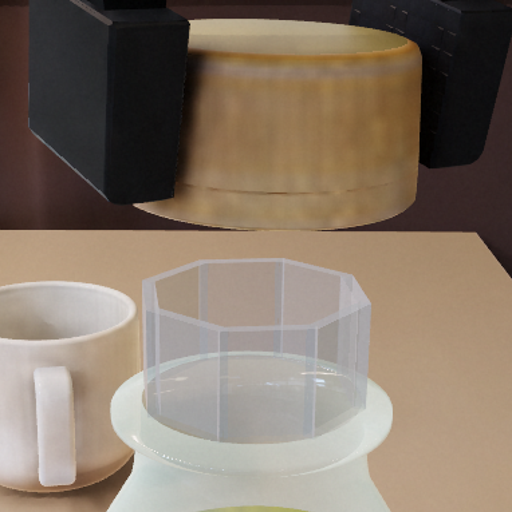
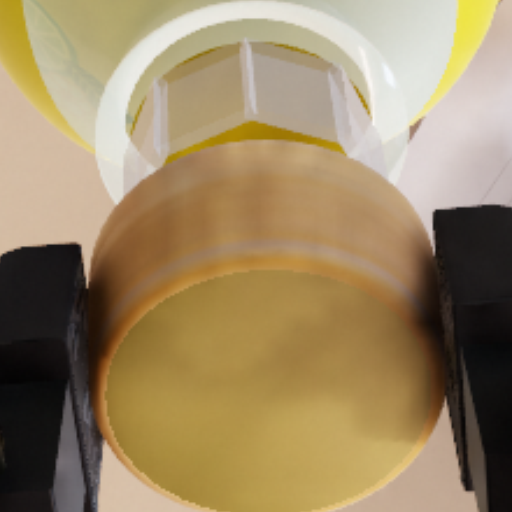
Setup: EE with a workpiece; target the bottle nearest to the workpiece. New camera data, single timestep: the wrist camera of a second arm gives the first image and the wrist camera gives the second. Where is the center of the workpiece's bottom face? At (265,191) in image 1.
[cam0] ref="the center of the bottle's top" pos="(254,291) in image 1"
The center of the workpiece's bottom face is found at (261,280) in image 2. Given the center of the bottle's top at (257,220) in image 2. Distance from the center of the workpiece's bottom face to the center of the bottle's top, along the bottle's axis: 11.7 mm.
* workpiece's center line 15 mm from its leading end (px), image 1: (271,47)
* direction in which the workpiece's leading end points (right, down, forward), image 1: [-0.03, 0.94, 0.34]
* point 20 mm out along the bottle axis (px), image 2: (267,354)
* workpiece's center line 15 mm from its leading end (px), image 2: (267,388)
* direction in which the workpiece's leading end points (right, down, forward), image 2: [0.01, -0.57, 0.82]
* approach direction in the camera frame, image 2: [0.00, -0.57, 0.82]
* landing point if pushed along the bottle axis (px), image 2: (255,204)
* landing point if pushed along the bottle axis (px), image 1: (263,296)
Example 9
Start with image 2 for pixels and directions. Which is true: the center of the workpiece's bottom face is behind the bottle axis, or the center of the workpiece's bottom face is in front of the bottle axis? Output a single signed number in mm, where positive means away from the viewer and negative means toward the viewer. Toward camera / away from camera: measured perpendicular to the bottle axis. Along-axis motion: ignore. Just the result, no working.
-1.9
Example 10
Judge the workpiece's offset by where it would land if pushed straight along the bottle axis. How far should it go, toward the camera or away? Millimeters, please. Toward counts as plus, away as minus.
-1.9 mm
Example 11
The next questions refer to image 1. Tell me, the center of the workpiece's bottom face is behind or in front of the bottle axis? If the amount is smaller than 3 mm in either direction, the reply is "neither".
neither
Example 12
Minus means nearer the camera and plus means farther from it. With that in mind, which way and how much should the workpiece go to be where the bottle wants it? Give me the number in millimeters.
+1.6 mm
